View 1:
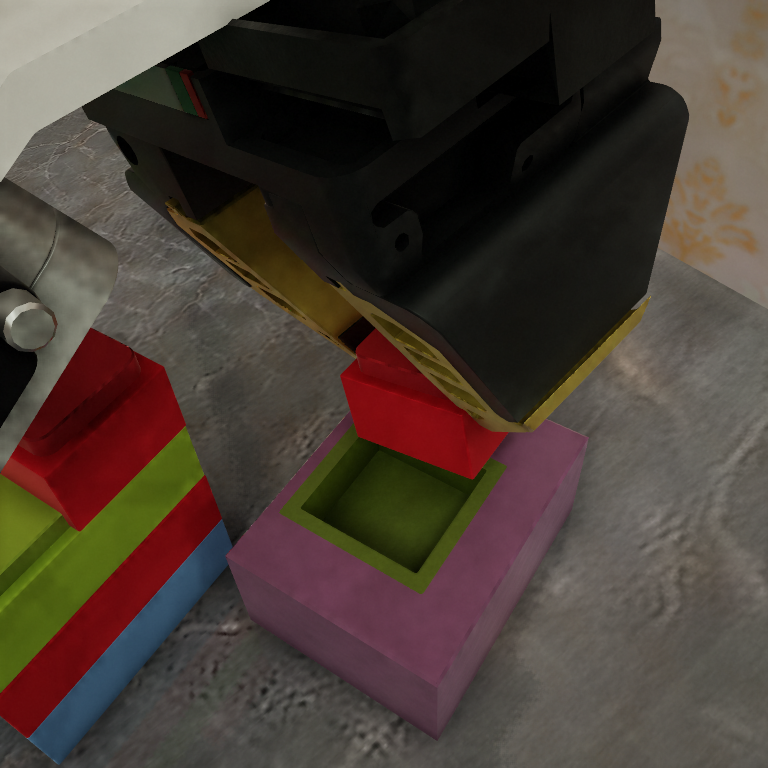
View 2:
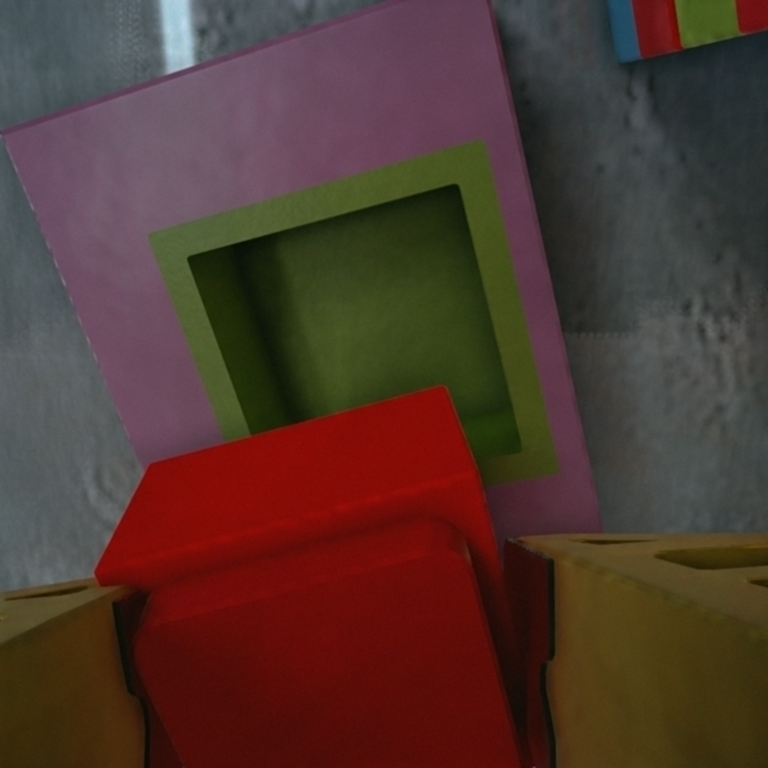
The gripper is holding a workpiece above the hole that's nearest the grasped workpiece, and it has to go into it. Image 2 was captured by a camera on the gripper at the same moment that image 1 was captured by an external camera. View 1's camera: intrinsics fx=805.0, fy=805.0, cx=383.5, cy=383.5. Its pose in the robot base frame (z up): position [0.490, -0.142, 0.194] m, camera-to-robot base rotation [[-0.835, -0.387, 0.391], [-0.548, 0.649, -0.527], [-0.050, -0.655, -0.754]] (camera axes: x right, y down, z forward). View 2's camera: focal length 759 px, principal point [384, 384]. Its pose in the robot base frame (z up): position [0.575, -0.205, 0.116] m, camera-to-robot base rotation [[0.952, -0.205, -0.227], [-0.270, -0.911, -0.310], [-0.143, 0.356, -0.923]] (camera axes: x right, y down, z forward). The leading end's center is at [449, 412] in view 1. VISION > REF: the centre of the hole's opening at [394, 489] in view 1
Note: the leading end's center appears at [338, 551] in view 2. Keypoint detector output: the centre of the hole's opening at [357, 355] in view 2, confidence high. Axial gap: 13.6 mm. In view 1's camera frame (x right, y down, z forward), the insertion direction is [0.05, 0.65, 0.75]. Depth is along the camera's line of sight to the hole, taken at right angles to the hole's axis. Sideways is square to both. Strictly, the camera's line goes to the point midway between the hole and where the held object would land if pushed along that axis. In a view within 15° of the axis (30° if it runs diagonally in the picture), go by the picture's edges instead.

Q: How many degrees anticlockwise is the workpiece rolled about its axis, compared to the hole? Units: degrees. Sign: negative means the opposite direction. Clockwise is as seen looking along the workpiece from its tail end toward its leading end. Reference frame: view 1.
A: -1

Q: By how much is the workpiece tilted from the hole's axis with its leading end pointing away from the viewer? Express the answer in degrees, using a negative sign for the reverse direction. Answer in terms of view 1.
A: -8

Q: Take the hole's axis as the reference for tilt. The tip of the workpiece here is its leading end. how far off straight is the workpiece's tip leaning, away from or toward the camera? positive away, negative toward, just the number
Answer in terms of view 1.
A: -8°

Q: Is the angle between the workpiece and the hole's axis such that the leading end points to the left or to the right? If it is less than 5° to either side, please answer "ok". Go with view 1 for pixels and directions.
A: Right

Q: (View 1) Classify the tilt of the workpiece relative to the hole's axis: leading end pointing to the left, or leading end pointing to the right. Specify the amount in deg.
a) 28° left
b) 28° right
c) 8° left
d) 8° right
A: d

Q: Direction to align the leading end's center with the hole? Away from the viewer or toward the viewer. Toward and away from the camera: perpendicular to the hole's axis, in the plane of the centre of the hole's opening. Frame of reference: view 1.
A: Toward

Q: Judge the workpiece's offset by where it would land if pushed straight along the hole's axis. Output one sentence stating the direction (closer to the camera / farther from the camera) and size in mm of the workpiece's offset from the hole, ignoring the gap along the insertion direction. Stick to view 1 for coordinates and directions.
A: The workpiece is 12 mm farther from the camera.
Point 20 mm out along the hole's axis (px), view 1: [390, 438]
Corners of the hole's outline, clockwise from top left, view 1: [375, 416], [487, 470], [416, 574], [299, 508]
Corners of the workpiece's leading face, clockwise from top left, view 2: [147, 463], [445, 383], [507, 629], [245, 696]
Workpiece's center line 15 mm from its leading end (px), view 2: [338, 643]
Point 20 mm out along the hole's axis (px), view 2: [319, 425]
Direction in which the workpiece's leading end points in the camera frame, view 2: [-0.06, -0.35, 0.93]
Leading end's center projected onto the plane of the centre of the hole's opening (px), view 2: [359, 490]
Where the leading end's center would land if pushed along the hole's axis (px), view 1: [448, 447]

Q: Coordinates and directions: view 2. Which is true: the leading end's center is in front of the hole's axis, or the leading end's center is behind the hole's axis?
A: Behind

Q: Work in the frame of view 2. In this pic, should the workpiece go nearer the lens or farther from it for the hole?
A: Nearer
